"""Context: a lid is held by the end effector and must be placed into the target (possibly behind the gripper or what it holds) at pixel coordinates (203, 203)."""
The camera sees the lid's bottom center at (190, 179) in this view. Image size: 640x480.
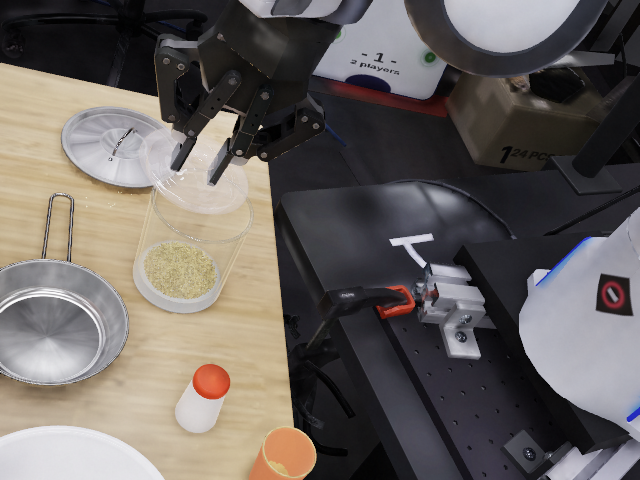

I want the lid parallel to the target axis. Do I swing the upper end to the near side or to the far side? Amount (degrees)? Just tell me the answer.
2° to the near side

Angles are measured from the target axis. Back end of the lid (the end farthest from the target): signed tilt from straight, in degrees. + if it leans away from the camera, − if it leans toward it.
2°

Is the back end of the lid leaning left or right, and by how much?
Right, 9°

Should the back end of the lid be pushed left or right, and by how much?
Left, 9°

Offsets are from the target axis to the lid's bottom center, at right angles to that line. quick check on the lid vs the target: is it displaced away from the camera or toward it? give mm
away from the camera, 3 mm

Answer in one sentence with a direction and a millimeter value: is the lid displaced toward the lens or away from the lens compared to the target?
It is displaced 3 mm away from the lens.
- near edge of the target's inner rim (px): (193, 236)
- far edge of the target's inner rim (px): (213, 173)
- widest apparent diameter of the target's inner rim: 98 px
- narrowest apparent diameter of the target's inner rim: 65 px
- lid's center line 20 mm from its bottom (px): (199, 162)
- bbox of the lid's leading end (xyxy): [145, 145, 232, 215]
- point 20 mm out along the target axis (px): (209, 186)
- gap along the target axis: 18 mm
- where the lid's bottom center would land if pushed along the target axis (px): (184, 195)
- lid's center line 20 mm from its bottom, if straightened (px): (195, 161)
